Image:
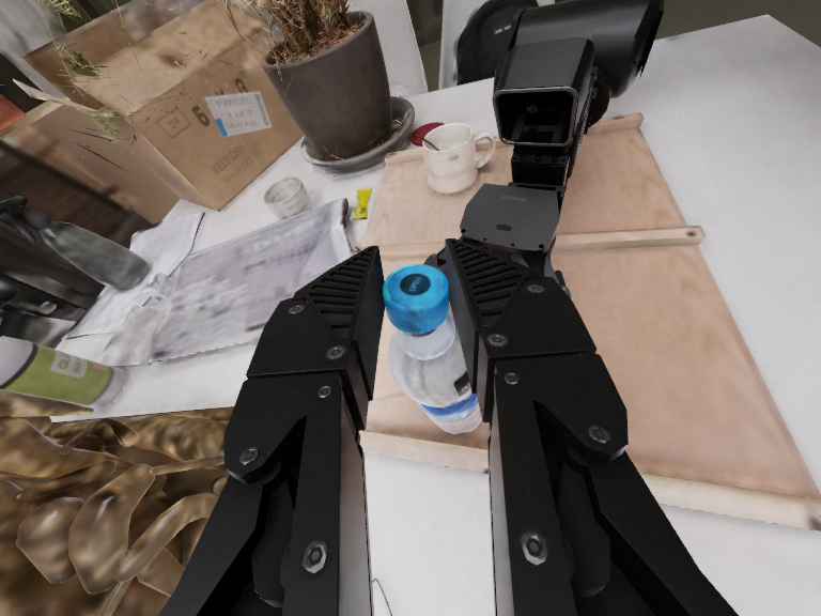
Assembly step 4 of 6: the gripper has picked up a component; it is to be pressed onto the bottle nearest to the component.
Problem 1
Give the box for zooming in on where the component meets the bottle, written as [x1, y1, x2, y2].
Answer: [360, 240, 470, 350]
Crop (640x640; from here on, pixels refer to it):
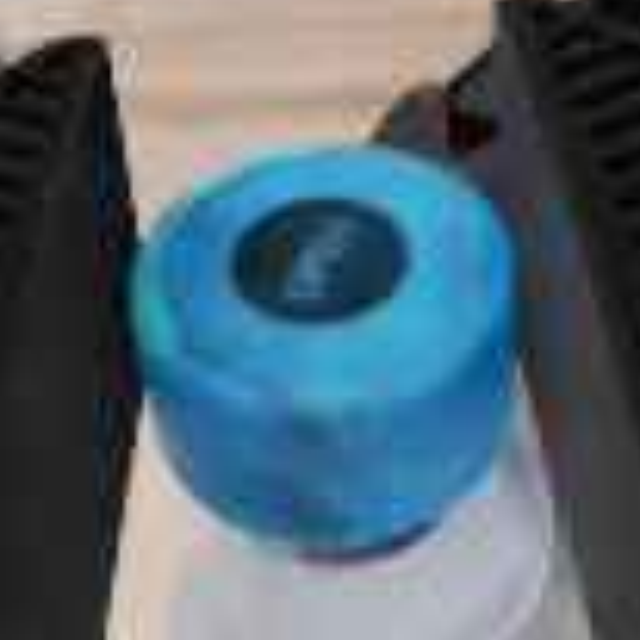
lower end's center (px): (334, 400)
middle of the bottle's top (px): (347, 456)
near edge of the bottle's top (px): (396, 572)
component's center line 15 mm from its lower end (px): (321, 277)
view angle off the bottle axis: 32°
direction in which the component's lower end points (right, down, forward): [0.09, 0.65, 0.76]
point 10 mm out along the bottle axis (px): (323, 399)
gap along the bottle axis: 8.4 mm
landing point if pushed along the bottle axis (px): (353, 448)
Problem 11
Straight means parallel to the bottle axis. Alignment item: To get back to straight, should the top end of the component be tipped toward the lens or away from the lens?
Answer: The top end should be tipped 6° toward the lens.
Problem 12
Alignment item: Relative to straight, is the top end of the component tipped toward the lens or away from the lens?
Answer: The top end is tipped 6° away from the lens.
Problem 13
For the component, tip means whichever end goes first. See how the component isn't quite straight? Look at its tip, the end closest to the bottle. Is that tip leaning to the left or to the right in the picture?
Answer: Left
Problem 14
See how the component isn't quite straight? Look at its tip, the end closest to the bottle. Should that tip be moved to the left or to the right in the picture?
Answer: Right
